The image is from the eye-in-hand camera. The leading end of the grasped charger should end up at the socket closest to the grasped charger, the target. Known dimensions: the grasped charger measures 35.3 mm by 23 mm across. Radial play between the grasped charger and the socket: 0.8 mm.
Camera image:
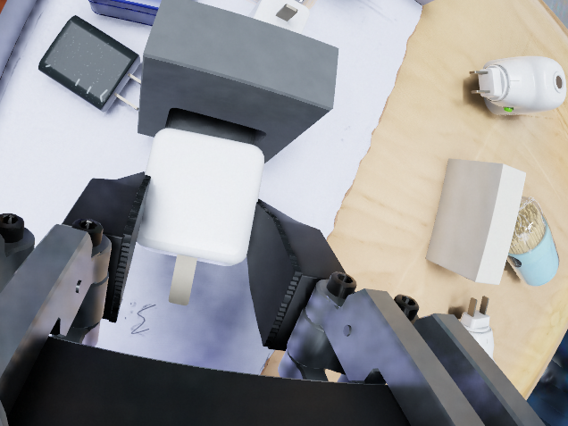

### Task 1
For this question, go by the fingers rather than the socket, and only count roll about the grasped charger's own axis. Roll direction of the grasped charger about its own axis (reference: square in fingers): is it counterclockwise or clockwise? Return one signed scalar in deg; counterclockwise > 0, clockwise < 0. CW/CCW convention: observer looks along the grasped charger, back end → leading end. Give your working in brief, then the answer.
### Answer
Across its leading end, its midline runs from (163, 135) to (257, 154)
Square in the fingers, that would run from (163, 133) to (256, 155)
So it's rolled about 6° counterclockwise
=> 6
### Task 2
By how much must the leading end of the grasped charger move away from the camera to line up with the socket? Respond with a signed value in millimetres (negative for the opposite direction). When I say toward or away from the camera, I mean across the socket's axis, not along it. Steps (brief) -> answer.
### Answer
Leading end at (210, 144), socket at (213, 130)
Gap along the axis ≈ 12.5 mm
Pushed straight in, it lands at (217, 110)
Its miss has a component of 20.1 px closer to the camera
Scale that way ≈ 1.07 px/mm
Offset = 20.1 / 1.07 = 18.8 mm
=> 18.8
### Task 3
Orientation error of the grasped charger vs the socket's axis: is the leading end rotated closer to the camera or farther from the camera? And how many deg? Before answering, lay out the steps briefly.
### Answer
If it were straight, the grasped charger would be seen about 70° from end-on
It's seen about 71° from end-on
Its back end leans 71 - 70 = 1° farther from the camera, so its leading end points closer to the camera
=> closer, 1°
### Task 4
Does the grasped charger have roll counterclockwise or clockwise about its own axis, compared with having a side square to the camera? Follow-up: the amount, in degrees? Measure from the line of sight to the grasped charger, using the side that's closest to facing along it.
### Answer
counterclockwise, 1°
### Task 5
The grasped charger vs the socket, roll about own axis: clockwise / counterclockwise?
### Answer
counterclockwise
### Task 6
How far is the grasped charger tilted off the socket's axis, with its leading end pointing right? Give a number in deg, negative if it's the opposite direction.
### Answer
-1
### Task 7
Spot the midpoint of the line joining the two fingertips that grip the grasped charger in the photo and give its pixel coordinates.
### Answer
(198, 192)
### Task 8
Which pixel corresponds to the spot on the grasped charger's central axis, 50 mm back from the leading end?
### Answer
(179, 295)
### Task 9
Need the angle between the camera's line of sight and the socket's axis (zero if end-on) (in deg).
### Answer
68°
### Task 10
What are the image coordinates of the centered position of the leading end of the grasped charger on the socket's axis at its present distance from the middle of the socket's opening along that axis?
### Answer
(207, 160)
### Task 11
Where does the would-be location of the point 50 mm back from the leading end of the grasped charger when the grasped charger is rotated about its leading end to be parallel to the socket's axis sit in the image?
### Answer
(178, 295)
